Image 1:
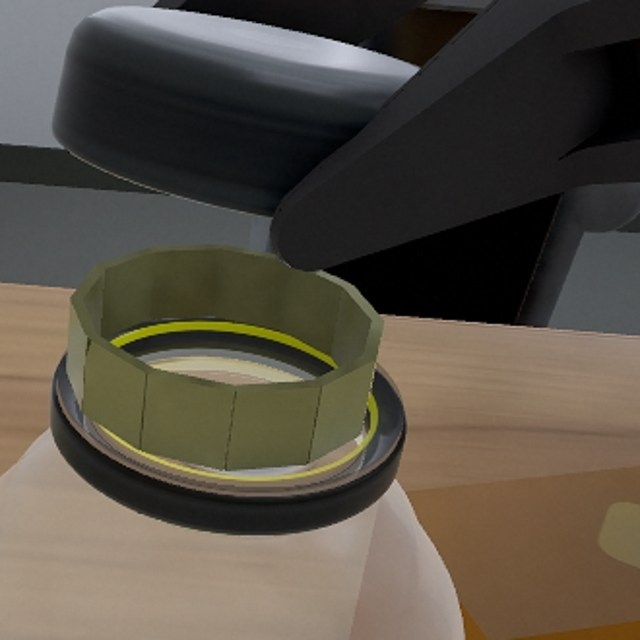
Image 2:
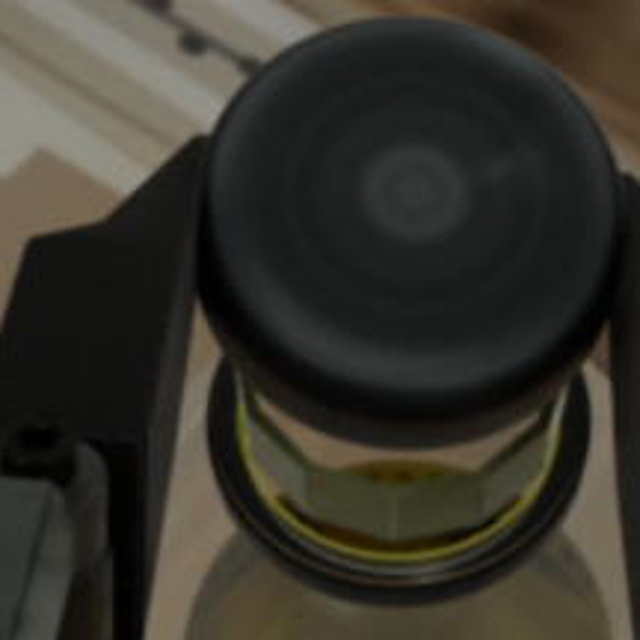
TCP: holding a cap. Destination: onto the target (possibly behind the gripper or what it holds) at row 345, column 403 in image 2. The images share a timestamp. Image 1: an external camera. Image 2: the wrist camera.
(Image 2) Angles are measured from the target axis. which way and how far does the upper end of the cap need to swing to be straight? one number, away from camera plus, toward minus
+10°
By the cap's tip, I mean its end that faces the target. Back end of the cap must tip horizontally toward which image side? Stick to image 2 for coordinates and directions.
Left
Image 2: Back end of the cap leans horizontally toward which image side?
Right
